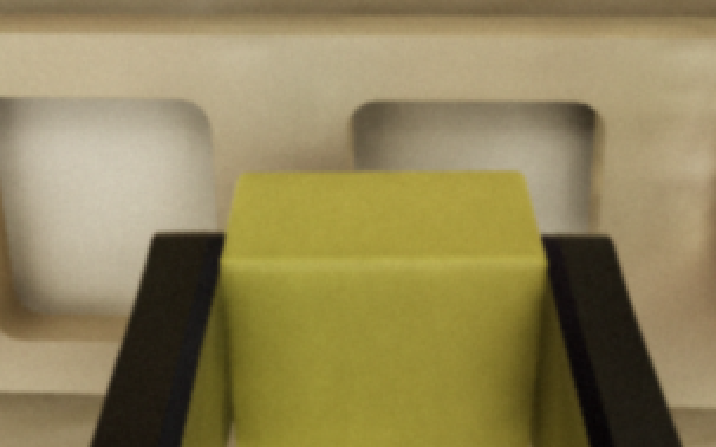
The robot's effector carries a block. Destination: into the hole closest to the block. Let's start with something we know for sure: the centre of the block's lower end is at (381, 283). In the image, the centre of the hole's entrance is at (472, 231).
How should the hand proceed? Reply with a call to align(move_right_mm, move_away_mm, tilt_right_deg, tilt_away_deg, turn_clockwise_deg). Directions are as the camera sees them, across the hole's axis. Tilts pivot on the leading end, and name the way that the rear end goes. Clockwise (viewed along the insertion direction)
align(11.0, 2.6, -4, -10, -1)
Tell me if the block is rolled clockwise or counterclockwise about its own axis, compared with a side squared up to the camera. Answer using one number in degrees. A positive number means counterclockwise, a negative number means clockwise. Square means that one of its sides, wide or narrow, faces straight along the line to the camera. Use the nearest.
-1
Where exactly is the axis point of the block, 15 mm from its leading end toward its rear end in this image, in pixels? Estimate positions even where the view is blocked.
(383, 371)
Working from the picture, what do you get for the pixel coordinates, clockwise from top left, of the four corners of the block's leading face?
(237, 168), (525, 166), (508, 385), (255, 387)
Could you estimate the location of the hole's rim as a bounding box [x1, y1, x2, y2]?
[345, 100, 607, 353]
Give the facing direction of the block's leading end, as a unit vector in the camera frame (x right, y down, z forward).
[-0.01, -0.49, 0.87]
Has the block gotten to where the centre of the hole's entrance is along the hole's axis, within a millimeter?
No
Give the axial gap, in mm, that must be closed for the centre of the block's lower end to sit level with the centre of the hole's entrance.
22.1 mm
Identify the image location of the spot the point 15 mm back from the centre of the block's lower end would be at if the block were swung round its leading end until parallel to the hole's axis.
(373, 350)
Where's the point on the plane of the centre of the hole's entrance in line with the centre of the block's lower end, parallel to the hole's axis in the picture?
(390, 211)
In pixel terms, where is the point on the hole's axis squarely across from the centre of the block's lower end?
(477, 307)
